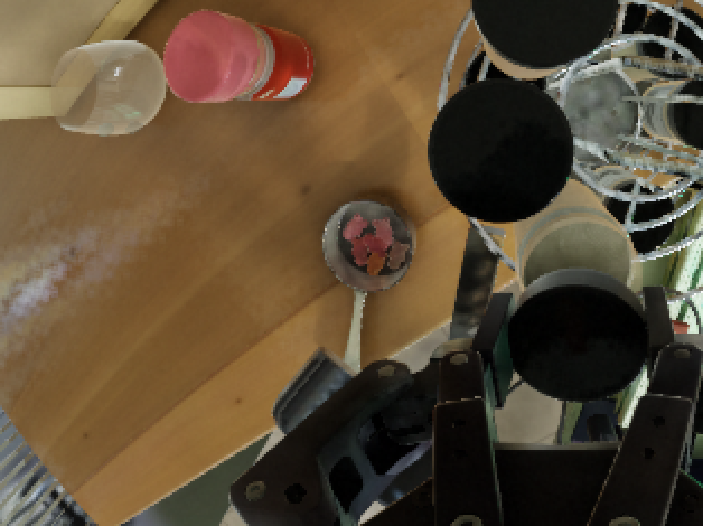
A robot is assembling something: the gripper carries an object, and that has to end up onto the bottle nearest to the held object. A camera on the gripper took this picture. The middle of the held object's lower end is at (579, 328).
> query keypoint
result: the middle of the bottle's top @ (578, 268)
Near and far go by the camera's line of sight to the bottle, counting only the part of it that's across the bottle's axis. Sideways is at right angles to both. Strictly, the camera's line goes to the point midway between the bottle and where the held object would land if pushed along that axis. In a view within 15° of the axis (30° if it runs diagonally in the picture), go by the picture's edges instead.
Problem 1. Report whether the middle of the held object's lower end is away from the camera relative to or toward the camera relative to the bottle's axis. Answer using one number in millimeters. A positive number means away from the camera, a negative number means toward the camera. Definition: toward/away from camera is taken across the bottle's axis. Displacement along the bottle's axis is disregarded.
+13.5
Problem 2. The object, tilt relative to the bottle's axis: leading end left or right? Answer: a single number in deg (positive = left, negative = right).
-13
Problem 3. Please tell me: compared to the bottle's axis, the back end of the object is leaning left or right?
left
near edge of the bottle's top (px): (559, 220)
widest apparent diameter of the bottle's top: 106 px
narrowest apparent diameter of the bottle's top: 99 px
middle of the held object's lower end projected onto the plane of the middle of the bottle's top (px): (572, 308)
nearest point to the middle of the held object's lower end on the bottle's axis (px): (585, 285)
